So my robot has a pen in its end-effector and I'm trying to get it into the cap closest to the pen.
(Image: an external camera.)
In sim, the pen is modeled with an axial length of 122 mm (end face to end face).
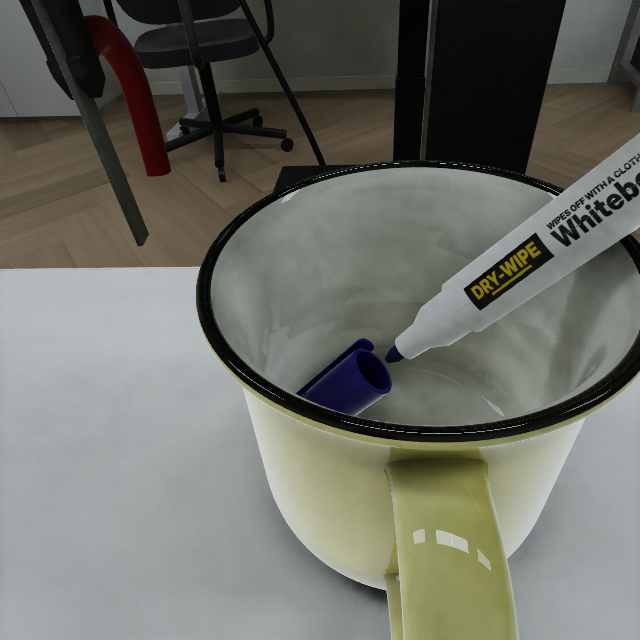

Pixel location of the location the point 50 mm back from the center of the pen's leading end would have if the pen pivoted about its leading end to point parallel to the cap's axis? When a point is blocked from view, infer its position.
(536, 246)

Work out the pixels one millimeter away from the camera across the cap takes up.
1.7

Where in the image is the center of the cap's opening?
(373, 370)

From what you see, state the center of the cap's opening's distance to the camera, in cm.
14.0 cm

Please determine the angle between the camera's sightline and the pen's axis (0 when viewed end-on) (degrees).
56°

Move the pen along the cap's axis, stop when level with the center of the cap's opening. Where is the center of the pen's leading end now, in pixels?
(373, 370)

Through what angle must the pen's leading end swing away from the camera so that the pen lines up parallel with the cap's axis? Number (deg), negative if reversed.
-6

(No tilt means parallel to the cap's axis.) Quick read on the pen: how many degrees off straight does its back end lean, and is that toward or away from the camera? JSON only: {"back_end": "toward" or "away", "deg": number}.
{"back_end": "toward", "deg": 6}

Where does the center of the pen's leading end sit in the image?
(386, 360)

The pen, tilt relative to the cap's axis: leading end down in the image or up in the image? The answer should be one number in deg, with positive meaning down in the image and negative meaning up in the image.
-2

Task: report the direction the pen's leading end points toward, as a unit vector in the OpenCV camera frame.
[-0.59, 0.53, 0.61]

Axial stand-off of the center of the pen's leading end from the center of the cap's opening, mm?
5.4 mm
